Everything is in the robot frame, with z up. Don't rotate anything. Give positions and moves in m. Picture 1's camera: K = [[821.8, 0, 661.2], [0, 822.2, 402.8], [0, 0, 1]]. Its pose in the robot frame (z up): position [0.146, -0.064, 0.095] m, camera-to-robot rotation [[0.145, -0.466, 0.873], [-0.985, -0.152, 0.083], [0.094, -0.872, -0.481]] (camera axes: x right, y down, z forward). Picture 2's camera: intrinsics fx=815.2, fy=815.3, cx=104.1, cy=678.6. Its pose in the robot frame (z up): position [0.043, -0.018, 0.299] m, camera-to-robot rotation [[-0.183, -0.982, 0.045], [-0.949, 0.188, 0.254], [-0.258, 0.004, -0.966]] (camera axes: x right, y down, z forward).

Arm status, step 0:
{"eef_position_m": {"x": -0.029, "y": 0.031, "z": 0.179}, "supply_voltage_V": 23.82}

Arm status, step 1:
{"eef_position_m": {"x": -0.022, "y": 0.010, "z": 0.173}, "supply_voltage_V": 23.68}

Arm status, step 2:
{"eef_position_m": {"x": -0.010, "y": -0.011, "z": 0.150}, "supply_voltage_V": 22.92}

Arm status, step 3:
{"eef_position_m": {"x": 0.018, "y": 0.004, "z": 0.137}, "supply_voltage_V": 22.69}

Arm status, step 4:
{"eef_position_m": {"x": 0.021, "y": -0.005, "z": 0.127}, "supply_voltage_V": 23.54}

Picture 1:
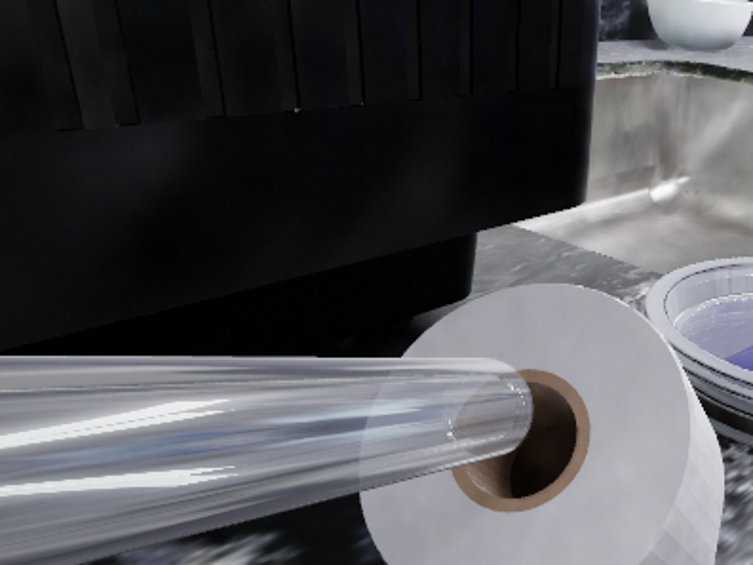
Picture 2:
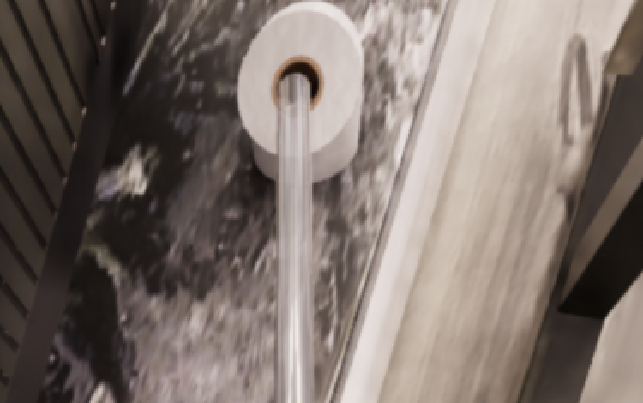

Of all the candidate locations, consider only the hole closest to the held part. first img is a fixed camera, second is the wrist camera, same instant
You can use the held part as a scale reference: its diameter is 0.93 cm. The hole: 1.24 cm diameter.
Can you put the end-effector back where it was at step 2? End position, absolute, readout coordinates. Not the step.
{"x": -0.010, "y": -0.011, "z": 0.150}
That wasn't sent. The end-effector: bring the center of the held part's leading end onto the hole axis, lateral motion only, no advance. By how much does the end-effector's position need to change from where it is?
{"x": 0.000, "y": 0.000, "z": 0.000}
